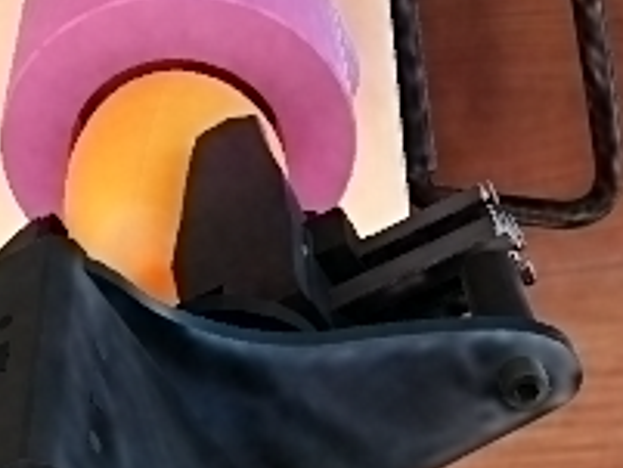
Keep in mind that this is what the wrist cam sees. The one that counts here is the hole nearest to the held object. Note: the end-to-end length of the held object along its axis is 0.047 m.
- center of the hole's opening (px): [177, 152]
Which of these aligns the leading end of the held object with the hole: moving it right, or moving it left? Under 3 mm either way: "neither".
neither
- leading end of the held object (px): [181, 173]
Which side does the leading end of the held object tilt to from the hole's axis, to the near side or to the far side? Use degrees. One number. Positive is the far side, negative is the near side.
18
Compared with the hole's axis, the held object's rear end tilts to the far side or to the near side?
near side
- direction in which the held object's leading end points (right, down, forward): [0.17, -0.32, 0.93]
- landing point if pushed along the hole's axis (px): [181, 152]
